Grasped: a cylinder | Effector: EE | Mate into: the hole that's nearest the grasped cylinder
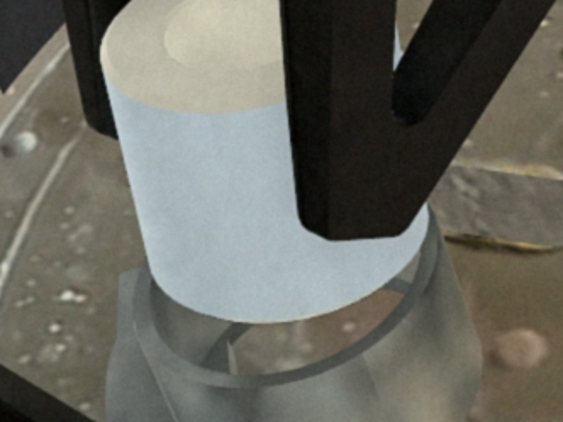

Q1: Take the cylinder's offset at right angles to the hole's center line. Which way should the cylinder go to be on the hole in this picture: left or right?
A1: left
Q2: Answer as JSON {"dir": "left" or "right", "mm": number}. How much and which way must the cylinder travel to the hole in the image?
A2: {"dir": "left", "mm": 1.8}
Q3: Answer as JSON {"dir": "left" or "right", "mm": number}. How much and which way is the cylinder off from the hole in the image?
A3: {"dir": "right", "mm": 1.8}
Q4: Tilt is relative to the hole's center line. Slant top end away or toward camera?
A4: toward
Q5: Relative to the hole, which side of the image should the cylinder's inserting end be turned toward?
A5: Right
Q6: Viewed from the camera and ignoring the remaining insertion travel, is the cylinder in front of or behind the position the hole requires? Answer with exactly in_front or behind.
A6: in_front
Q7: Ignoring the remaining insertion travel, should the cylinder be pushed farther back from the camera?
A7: Yes.
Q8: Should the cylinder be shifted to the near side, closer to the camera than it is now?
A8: No
